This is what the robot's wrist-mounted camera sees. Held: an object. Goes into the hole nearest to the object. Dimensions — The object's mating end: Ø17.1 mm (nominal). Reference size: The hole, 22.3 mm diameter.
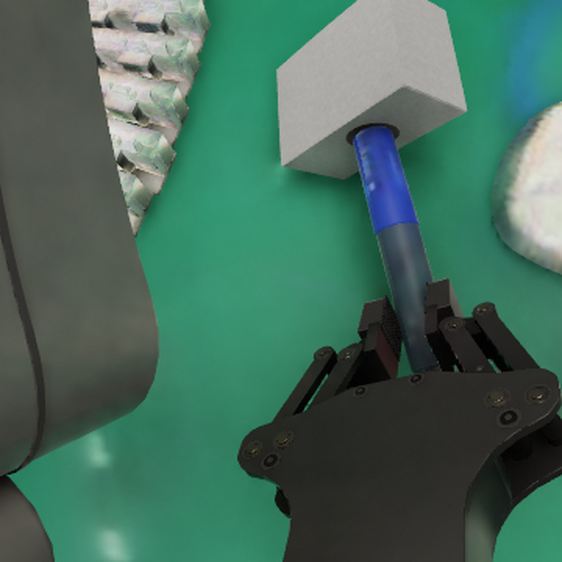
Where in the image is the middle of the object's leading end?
x=372, y=135

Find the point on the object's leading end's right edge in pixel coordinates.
x=391, y=130

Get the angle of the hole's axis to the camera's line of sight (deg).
63°

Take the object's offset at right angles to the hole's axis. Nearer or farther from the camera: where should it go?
farther

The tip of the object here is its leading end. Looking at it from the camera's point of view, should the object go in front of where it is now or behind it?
behind

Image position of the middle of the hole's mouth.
x=372, y=135

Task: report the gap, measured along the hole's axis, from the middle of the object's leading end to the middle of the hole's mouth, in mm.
1 mm

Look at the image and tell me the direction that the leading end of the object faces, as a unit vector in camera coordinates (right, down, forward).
[-0.25, -0.93, 0.27]

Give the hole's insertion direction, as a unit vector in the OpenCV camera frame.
[-0.13, -0.96, 0.25]

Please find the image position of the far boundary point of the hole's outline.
x=374, y=147

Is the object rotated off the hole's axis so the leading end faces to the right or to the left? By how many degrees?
Left, 7°
